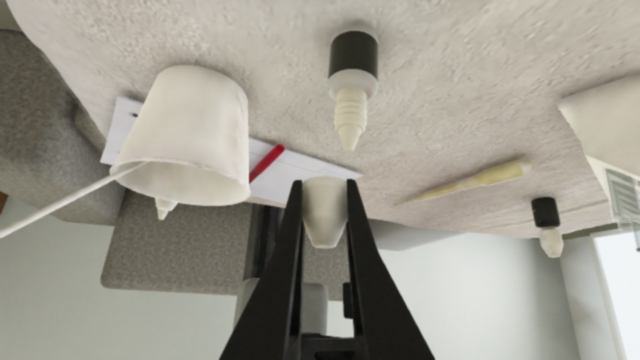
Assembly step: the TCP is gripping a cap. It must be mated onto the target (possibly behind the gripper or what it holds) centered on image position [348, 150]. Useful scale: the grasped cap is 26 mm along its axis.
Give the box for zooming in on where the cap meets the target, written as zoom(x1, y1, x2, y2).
zoom(260, 140, 400, 280)
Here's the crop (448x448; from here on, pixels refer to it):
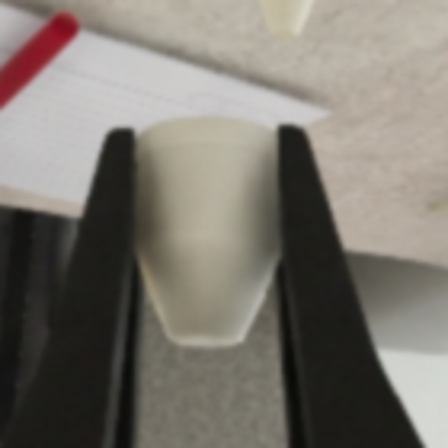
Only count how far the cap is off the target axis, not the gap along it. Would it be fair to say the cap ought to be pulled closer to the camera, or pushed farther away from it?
pulled
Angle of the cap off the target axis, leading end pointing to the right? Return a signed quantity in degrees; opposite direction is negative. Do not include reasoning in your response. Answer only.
-1
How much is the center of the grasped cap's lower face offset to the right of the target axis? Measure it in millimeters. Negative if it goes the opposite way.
-9.1
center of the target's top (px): (284,34)
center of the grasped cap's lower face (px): (210,142)
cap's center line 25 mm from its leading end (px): (205,336)
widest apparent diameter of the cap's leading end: 149 px
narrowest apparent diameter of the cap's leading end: 50 px
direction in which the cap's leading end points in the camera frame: [0.03, -0.94, 0.35]
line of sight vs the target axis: 64 deg
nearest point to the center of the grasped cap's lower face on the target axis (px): (283,122)
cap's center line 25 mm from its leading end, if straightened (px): (201,335)
